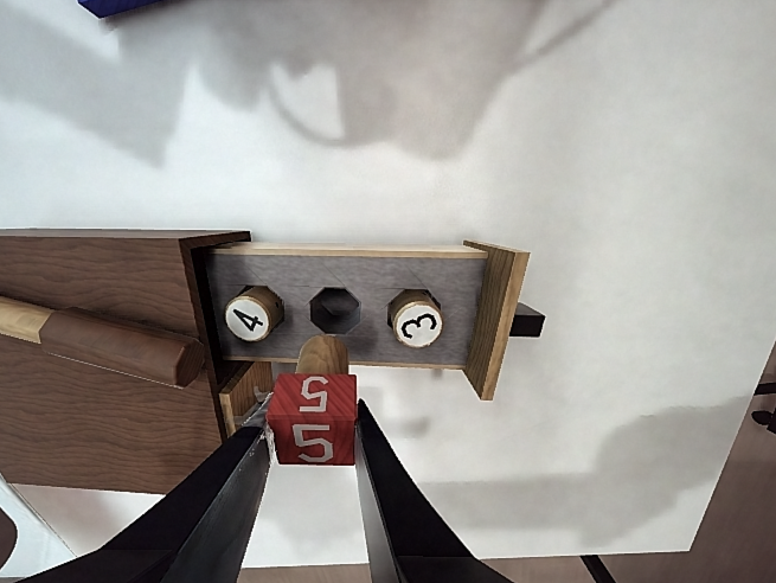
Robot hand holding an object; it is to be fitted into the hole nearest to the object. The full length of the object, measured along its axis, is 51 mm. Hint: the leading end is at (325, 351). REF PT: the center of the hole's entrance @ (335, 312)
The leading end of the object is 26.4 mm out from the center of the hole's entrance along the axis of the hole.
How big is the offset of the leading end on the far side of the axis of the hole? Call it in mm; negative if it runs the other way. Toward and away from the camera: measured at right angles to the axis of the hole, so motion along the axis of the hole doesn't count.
12.0

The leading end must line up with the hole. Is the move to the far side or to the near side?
Near side

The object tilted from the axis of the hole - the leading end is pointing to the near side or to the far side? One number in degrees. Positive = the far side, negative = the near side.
-12.2

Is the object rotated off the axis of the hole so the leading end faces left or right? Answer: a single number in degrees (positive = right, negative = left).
-7.1

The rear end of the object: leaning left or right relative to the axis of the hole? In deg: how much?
7.1° right

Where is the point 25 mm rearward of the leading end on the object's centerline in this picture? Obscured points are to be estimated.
(320, 389)

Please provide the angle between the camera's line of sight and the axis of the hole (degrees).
19.3

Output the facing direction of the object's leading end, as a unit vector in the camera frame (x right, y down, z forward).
[0.02, -0.60, 0.80]

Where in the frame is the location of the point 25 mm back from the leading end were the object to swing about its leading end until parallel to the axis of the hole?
(316, 377)

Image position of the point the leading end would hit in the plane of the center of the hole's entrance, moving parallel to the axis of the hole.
(331, 331)
